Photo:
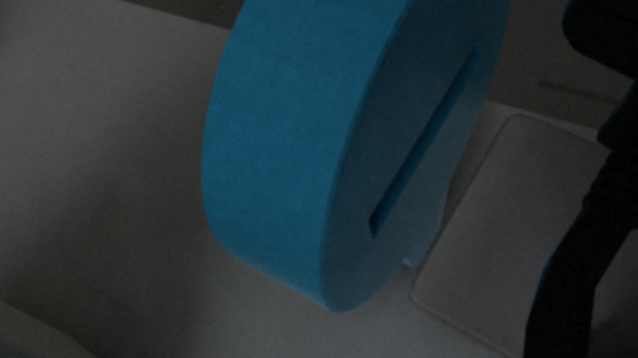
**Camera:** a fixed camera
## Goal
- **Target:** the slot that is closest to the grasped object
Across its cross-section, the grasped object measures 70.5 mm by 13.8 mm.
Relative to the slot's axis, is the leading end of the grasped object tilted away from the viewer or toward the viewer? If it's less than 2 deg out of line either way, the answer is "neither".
Toward

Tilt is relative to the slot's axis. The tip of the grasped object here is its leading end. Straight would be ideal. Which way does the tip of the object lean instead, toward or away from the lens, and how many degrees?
Toward the lens, 9°

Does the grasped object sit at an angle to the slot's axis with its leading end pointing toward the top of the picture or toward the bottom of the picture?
Up

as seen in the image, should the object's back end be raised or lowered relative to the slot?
it should be raised.

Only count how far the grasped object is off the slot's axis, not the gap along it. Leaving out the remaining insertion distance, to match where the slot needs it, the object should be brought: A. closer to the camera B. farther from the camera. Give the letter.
A

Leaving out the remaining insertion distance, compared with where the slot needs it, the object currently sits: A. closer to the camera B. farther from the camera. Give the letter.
B

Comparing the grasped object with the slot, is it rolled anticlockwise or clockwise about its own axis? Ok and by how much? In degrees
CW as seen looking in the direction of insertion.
Anticlockwise, 2 deg

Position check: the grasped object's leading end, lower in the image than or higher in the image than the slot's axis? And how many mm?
Lower, 16.8 mm

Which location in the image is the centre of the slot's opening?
(428, 135)

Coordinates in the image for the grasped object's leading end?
(456, 204)

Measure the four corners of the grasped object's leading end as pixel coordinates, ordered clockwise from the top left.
(510, 110), (499, 130), (402, 299), (407, 290)

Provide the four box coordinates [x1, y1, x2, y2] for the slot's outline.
[368, 32, 481, 240]

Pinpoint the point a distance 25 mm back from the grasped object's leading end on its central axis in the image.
(535, 243)

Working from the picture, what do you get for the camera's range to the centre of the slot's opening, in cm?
18.1 cm

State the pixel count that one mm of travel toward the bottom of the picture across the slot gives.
3.4

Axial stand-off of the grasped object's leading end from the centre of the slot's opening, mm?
13.7 mm

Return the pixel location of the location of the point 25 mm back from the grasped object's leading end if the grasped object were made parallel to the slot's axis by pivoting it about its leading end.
(539, 237)

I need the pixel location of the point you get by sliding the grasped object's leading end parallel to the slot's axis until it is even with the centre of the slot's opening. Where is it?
(415, 188)
